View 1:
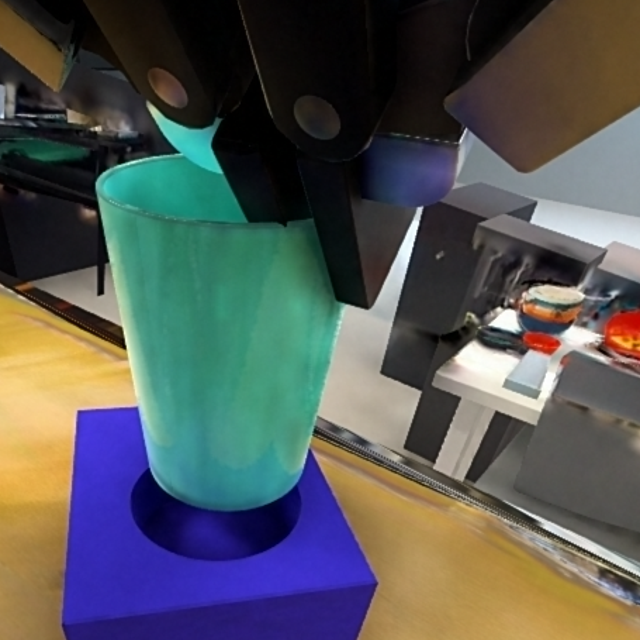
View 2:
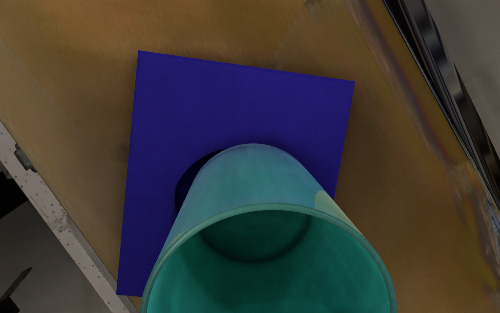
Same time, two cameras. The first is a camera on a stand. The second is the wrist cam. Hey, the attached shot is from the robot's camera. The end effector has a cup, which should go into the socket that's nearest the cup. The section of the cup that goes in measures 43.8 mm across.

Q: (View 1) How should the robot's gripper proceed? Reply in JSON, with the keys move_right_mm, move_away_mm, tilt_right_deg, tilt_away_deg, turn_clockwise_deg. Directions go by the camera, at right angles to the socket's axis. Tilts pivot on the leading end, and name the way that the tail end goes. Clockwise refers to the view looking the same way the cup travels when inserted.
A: {"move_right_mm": -2.5, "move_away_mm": -6.5, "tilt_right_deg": 1, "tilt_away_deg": 2, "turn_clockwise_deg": 0}
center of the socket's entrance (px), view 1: (216, 496)
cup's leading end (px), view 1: (227, 459)
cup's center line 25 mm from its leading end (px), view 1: (228, 377)
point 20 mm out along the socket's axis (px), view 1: (218, 436)
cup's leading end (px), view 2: (252, 204)
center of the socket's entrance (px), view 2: (238, 213)
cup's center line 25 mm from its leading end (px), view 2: (256, 234)
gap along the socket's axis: 8 mm
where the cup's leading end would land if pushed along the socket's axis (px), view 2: (250, 197)
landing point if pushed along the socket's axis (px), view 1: (226, 481)
